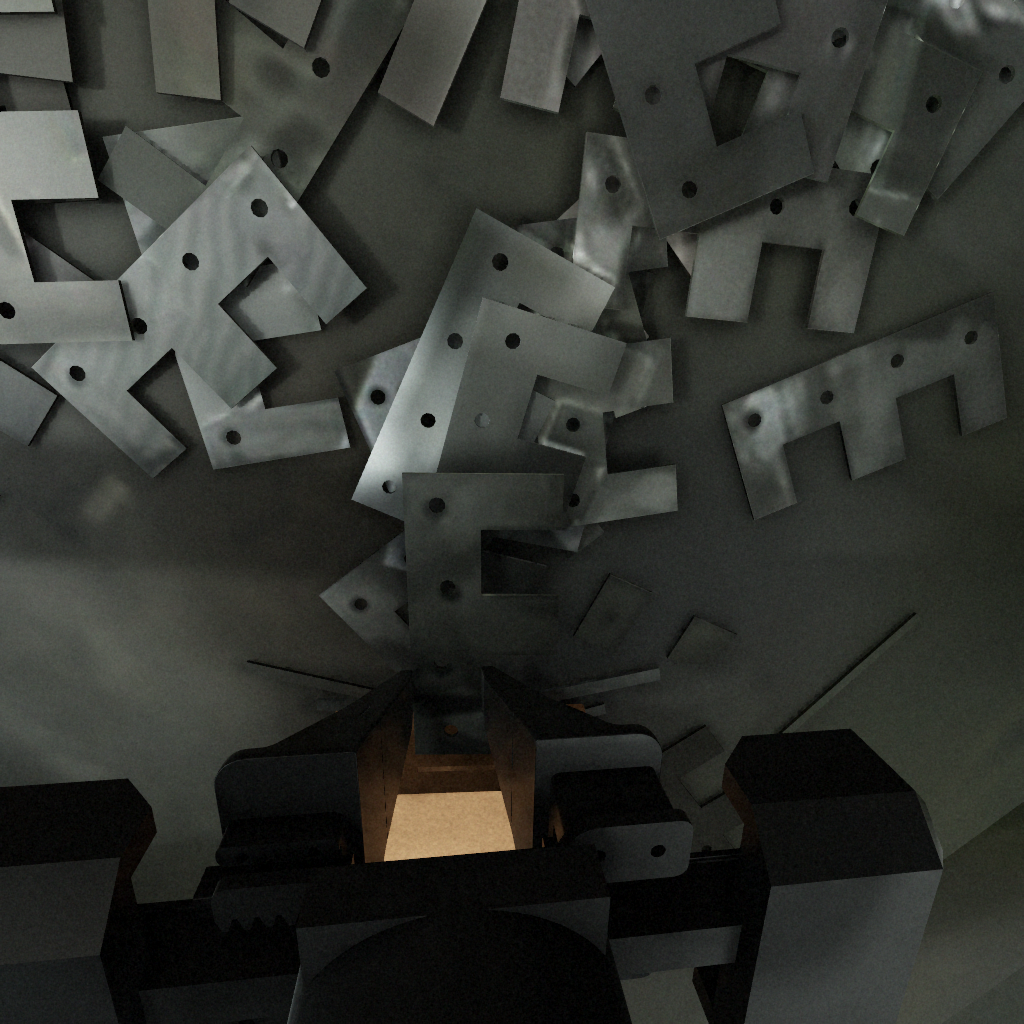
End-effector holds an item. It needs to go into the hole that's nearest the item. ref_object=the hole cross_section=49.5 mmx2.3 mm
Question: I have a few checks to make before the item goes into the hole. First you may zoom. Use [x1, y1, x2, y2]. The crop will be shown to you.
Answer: [300, 390, 740, 830]
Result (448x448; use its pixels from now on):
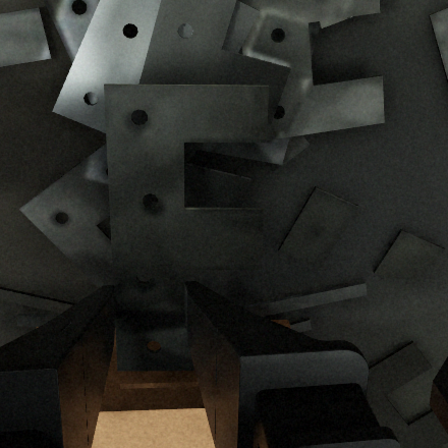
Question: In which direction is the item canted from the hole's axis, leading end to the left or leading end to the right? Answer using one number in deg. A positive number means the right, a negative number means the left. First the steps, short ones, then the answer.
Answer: Leading end at (187, 369)
50 mm back along its center line: (187, 241)
If it were straight, that would be at (189, 243)
The difference has a component of 2.3 px to the left
At about 3.11 px/mm, that's 2.3 / 3.11 = 0.7 mm
Its tail end leans asin(0.7 / 50) = 1° that way, so its leading end points to the right
So: 1
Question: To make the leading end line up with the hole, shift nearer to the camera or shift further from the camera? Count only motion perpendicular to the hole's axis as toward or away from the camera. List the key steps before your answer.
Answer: Leading end at (187, 369), hole at (188, 384)
Gap along the axis ≈ 11.5 mm
Pushed straight in, it lands at (187, 395)
Its miss has a component of 11.5 px nearer to the camera
Scale that way ≈ 2.1 px/mm
Offset = 11.5 / 2.1 = 5.5 mm
So: Further
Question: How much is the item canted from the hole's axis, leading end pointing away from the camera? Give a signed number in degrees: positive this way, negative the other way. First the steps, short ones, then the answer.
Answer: If it were straight, the item would be seen about 48° from end-on
It's seen about 49° from end-on
Its tail end leans 49 - 48 = 1° further from the camera, so its leading end points nearer to the camera
So: -1
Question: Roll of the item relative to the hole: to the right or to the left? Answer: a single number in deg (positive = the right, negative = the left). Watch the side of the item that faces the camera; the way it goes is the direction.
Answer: -3
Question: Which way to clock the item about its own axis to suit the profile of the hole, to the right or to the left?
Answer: Right
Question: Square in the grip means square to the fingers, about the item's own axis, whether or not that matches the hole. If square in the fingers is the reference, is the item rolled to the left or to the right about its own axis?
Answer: Left
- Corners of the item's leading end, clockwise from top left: (118, 368), (256, 368), (257, 371), (117, 371)
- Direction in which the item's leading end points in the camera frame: [-0.01, 0.95, 0.30]
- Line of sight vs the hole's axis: 47 deg
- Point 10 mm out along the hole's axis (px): (188, 361)
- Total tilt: 2 deg
